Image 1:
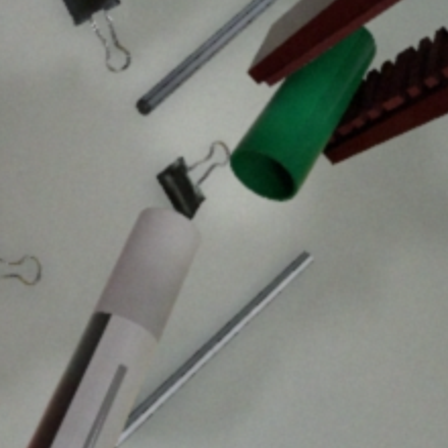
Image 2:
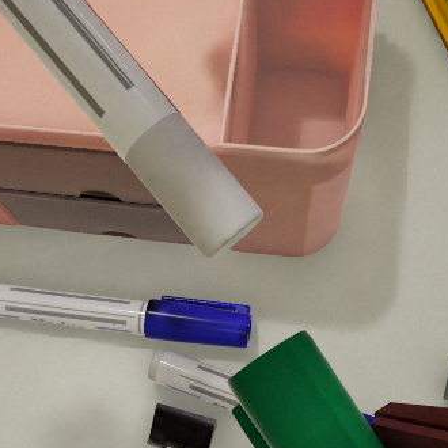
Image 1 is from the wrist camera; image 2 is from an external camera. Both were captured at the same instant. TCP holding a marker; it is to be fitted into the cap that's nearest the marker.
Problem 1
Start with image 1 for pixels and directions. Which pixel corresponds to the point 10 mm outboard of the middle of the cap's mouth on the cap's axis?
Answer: [240, 210]

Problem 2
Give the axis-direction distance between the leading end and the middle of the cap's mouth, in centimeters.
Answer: 2.12 cm

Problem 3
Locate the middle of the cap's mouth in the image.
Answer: [262, 175]

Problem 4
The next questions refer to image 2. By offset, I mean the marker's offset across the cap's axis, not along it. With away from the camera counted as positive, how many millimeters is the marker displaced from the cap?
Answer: 6.5 mm

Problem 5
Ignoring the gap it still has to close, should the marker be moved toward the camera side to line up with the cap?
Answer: Yes

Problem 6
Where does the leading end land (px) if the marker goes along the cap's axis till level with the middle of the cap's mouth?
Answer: [303, 334]

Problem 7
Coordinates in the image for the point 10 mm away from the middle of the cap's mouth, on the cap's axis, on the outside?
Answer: [233, 307]

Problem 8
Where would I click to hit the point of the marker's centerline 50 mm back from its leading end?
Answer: [64, 32]

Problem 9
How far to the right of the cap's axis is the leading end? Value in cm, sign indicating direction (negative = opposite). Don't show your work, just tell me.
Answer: 0.74

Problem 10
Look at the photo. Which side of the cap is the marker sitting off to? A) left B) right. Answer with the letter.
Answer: B

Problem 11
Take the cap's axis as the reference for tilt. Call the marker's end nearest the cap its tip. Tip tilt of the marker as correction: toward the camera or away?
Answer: As correction, the tip should be tilted 8° toward the camera.

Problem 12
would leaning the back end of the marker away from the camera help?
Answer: yes

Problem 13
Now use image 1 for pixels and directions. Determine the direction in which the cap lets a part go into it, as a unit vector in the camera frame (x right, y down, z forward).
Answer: [0.52, -0.74, 0.43]

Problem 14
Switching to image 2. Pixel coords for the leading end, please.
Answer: [237, 238]

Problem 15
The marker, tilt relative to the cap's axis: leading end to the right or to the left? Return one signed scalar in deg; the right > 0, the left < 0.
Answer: 6

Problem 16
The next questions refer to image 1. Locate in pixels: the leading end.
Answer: [171, 225]

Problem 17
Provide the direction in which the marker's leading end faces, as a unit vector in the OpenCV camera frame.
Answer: [0.37, -0.81, 0.47]

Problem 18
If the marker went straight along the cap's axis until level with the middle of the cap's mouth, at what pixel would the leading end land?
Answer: [223, 149]

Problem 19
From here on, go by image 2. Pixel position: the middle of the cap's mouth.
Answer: [266, 356]

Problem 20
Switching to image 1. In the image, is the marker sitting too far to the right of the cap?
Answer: No

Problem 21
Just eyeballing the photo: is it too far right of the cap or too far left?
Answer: It's too far left.

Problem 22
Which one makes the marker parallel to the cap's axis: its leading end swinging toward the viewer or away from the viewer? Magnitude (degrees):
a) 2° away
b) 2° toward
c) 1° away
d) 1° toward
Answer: b

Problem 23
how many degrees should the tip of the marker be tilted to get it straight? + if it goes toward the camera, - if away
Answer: +2°
